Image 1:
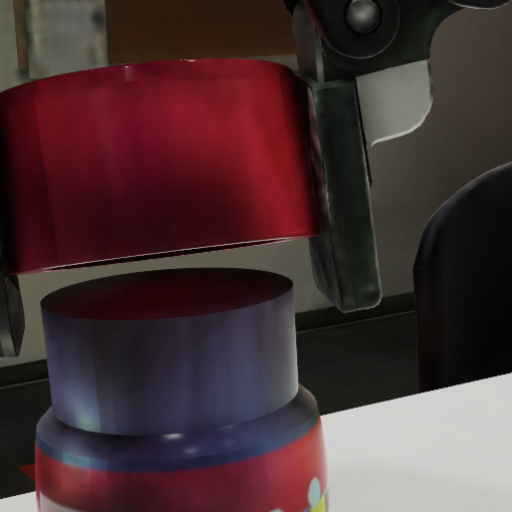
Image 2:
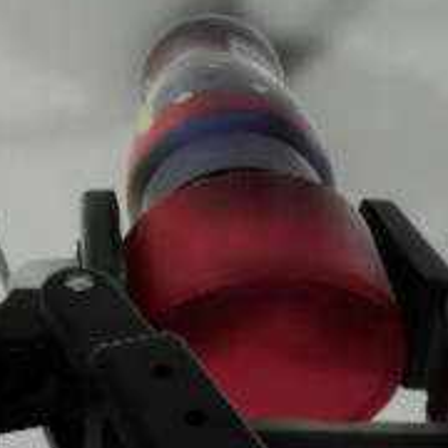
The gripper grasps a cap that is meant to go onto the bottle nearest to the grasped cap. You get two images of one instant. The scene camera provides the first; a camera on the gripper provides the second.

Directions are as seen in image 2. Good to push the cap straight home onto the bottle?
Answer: Not yet. Swing the cap's rear end 11° toward the camera, pivoting on its leading end. Then guide it straight on.
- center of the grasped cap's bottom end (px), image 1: x=166, y=255
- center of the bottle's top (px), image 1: x=168, y=291
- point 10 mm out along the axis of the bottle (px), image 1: x=163, y=231
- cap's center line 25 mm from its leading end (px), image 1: x=145, y=103
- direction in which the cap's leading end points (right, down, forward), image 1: [0.13, 0.99, 0.08]
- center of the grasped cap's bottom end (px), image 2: x=241, y=271
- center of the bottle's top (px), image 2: x=239, y=257
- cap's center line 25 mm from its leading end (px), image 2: x=258, y=370
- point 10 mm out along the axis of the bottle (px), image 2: x=243, y=284
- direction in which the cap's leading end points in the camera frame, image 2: [0.01, -0.59, 0.80]
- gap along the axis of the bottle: 6.1 mm
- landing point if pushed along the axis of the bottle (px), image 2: x=238, y=255
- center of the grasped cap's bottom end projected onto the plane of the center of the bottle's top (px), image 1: x=169, y=291
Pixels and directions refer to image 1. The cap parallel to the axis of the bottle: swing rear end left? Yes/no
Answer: no
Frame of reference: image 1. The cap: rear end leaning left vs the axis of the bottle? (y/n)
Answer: yes
